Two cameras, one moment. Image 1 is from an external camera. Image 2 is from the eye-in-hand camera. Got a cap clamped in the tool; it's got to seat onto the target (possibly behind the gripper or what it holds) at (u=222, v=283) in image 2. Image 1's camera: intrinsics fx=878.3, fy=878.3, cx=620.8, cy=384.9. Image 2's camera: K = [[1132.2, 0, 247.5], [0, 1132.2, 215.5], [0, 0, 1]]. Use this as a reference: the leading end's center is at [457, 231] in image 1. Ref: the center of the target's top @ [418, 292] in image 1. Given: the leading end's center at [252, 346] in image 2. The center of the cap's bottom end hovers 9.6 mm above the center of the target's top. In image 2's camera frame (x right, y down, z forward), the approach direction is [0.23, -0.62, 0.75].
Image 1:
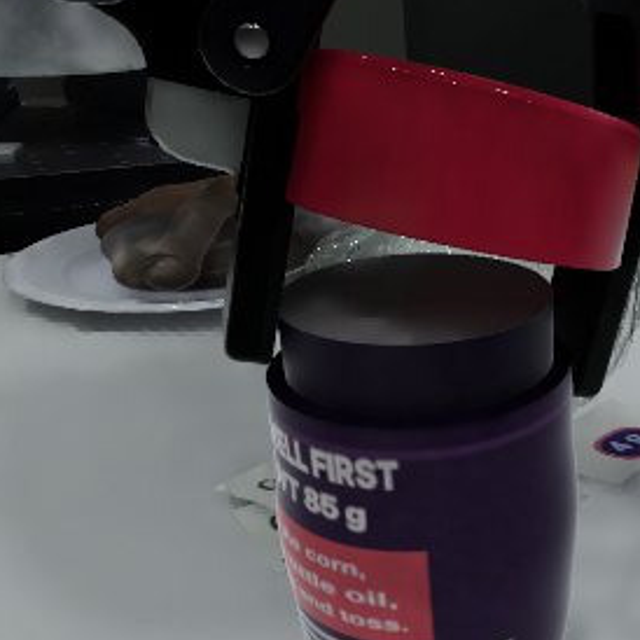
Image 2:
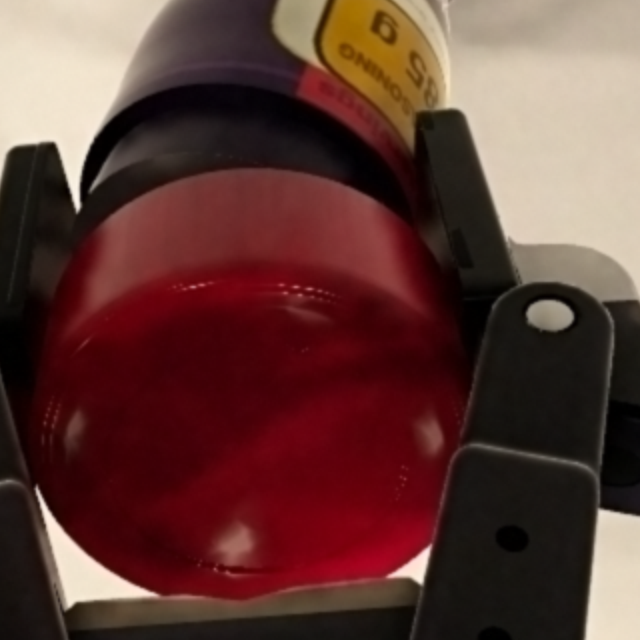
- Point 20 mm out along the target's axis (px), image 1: [409, 162]
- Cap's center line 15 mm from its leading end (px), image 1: [475, 131]
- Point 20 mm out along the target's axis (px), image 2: [180, 396]
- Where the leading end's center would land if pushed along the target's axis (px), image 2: [269, 294]
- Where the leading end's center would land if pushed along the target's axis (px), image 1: [460, 291]
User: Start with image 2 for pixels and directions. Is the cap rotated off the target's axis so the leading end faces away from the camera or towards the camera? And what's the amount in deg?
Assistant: 13 degrees away
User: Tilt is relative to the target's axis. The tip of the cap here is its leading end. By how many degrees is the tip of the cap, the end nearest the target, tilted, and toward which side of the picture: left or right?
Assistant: 11° to the left
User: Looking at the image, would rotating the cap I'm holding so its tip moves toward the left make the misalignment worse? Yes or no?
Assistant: Yes
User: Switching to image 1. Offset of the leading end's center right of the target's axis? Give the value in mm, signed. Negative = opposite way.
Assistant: 6.4
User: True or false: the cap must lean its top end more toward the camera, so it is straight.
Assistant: True
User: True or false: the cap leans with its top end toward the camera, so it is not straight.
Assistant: False
